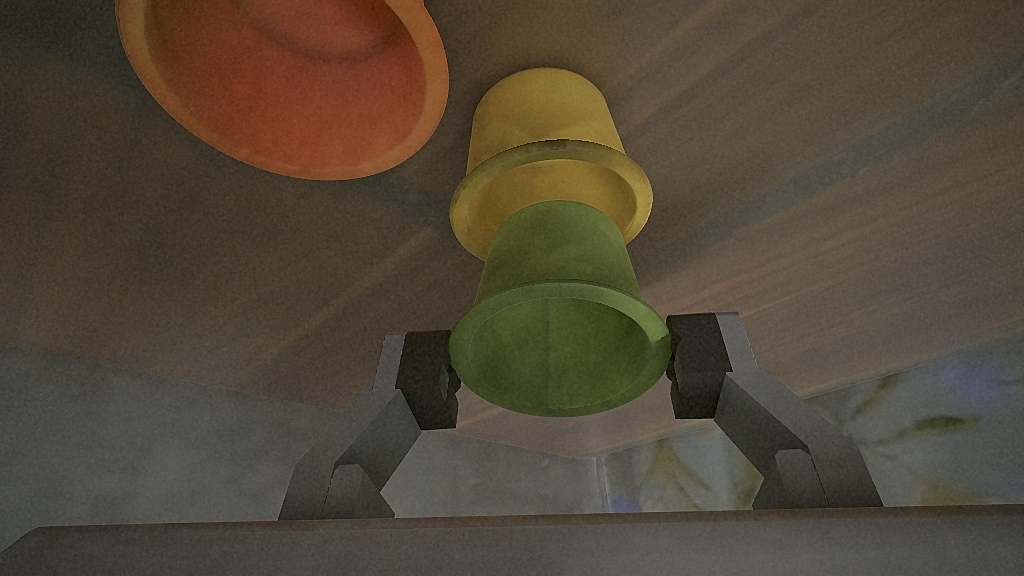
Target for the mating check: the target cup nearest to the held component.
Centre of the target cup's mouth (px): x=551, y=221
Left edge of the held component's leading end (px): x=491, y=256
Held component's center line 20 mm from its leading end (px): x=557, y=305
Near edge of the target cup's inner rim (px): x=544, y=161
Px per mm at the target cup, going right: 3.6
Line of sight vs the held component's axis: 41.8°
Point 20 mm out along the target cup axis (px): x=558, y=282
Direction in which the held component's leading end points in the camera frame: [0.04, -0.71, 0.70]
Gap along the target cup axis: 8 mm
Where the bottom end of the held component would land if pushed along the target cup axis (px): x=553, y=228
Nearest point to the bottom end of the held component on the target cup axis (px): x=553, y=244
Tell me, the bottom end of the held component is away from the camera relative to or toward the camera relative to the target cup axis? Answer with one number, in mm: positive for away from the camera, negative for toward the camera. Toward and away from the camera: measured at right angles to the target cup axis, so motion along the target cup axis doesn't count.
4
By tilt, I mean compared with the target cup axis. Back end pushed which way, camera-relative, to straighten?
Away from the camera.
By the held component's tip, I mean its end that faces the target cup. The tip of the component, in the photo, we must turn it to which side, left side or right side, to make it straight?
left
